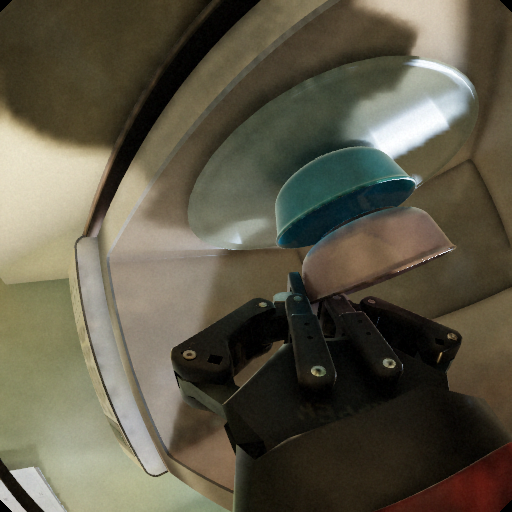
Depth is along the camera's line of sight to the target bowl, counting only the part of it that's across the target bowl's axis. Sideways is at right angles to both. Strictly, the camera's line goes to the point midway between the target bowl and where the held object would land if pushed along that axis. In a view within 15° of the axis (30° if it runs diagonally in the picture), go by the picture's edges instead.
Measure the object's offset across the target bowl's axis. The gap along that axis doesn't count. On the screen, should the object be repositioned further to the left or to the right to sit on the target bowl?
It should be repositioned further to the left.
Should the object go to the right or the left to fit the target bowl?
It should go to the left.
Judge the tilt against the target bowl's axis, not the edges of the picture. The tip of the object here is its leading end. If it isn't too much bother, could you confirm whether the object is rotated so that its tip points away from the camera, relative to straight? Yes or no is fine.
Yes
